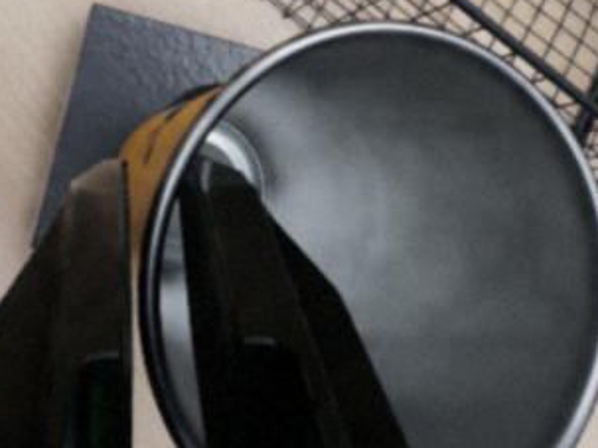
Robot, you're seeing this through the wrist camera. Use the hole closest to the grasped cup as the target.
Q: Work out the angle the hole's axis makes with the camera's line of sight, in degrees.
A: 21 degrees

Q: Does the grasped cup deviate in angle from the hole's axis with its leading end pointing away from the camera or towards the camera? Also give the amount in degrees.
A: Away, 1 degree

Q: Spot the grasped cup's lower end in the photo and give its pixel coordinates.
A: (191, 190)

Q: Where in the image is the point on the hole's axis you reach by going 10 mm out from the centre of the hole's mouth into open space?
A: (236, 163)

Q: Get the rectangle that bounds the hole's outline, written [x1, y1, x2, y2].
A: [144, 83, 302, 252]

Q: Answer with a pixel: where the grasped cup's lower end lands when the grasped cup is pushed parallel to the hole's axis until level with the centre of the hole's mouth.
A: (187, 190)

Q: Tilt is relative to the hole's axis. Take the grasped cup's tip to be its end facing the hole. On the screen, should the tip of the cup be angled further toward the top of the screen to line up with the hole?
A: No

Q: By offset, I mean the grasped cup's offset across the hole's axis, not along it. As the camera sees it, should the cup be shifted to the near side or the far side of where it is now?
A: the far side

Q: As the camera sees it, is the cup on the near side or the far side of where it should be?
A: the near side

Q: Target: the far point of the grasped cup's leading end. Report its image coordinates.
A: (267, 182)

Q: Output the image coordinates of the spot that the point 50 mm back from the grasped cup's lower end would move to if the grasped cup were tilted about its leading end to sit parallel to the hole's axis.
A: (246, 187)

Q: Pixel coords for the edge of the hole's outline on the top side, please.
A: (215, 83)

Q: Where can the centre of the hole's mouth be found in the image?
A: (226, 165)

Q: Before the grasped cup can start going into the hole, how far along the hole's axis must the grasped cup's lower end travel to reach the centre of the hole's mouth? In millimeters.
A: 4 mm
